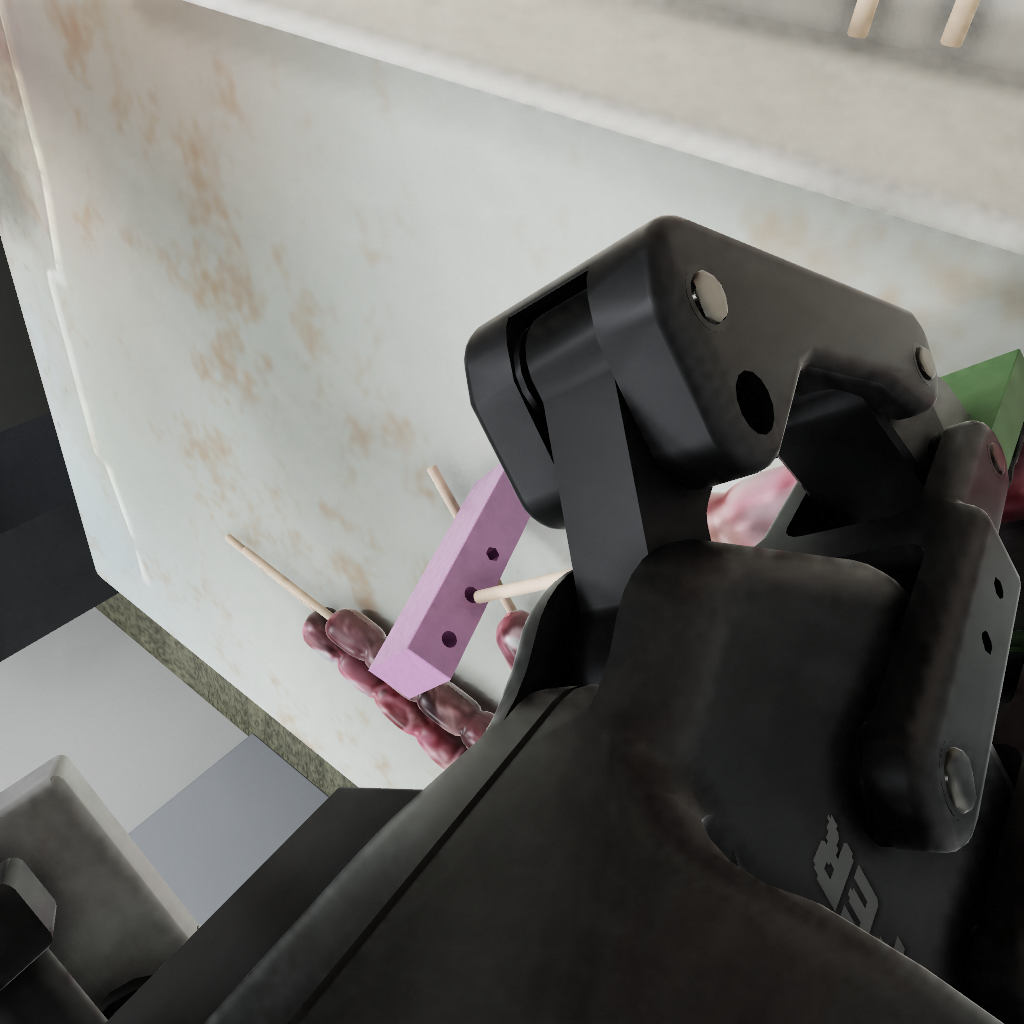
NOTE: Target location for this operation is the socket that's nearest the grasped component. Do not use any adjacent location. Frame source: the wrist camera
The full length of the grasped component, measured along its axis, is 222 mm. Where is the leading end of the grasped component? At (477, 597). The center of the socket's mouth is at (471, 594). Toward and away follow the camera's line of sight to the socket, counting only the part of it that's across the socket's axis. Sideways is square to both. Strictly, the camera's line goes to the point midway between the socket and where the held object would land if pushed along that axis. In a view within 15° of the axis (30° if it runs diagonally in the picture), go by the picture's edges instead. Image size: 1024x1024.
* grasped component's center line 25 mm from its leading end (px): (529, 584)
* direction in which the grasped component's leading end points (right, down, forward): [-0.65, 0.23, 0.73]
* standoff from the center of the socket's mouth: 2.7 mm
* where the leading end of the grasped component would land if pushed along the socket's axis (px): (473, 599)

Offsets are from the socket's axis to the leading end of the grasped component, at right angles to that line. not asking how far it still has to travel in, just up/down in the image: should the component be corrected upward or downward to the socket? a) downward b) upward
b

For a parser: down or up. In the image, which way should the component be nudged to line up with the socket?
up

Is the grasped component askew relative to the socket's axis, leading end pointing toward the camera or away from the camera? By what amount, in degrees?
2° toward

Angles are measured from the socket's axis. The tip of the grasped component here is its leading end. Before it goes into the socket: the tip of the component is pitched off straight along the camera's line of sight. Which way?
Toward the lens

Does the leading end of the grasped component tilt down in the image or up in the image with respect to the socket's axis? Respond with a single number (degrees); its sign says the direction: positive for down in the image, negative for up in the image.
-10

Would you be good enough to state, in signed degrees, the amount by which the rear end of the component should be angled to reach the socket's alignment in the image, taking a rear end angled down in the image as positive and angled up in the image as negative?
-10°
